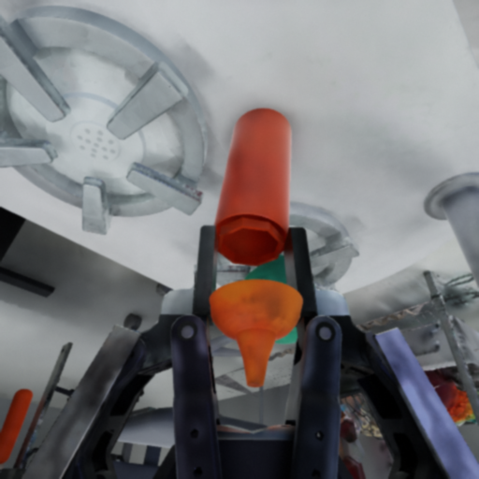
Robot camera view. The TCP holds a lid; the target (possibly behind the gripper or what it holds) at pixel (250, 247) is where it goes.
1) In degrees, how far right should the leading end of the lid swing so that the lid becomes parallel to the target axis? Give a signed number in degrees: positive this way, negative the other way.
3.1
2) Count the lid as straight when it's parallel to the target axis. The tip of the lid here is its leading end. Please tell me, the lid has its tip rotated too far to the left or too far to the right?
Too far to the left.
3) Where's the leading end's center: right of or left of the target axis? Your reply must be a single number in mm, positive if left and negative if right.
-3
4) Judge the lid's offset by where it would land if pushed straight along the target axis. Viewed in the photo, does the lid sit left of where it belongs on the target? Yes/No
No
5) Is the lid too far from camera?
No
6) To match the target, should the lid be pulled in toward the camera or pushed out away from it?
Pushed out
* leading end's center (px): (255, 303)
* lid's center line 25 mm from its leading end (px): (258, 371)
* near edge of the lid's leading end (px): (256, 277)
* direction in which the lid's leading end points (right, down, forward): [-0.01, -0.77, 0.63]
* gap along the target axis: 29 mm
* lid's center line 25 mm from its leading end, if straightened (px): (254, 372)
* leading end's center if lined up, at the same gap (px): (248, 306)
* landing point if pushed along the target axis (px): (255, 243)
